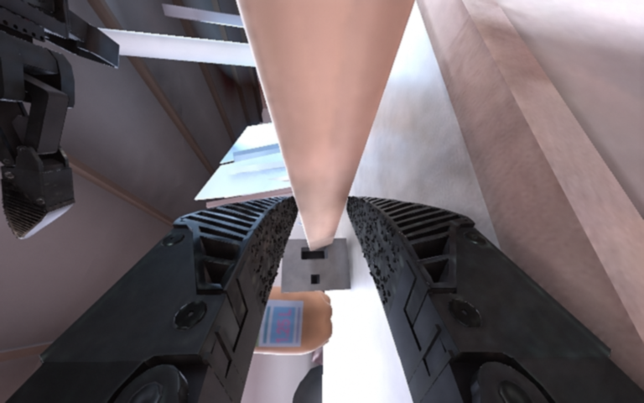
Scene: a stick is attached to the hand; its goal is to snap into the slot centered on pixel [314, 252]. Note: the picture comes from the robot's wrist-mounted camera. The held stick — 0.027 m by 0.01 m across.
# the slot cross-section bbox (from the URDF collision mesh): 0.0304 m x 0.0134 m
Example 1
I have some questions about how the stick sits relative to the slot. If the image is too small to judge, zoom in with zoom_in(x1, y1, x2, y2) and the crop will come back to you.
zoom_in(270, 190, 370, 290)
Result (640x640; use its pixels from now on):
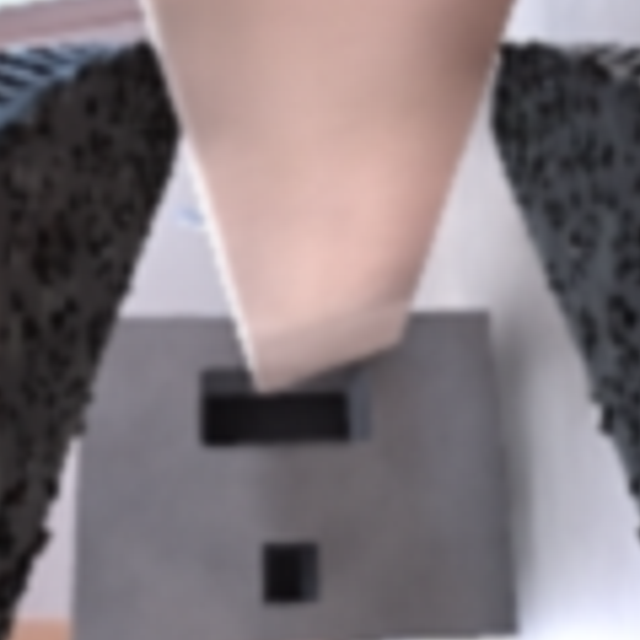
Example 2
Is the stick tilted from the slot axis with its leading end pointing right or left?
right
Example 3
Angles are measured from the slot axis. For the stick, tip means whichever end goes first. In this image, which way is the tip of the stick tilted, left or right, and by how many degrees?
Right, 6 degrees
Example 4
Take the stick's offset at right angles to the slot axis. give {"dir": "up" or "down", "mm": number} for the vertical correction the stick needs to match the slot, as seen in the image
{"dir": "down", "mm": 11}
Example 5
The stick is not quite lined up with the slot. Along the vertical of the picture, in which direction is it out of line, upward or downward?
Upward
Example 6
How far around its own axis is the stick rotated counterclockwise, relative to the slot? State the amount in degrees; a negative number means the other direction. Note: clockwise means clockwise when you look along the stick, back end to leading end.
18
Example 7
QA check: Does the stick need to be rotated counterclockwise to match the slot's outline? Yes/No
No
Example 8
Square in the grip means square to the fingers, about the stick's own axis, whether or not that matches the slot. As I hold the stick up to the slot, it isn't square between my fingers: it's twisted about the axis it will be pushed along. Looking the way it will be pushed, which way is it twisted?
Counterclockwise
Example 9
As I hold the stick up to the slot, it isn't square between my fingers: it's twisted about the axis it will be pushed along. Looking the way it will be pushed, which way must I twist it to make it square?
Clockwise
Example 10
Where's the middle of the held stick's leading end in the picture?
(321, 341)
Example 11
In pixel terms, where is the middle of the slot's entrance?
(286, 404)
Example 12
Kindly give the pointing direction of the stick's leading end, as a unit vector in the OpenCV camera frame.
[-0.01, 0.38, 0.92]
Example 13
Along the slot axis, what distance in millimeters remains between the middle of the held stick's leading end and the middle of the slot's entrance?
Hard to tell from nearly end-on: roughly 0 to 20 mm. A side view would help.
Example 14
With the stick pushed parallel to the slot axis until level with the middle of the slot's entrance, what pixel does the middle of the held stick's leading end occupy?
(320, 344)
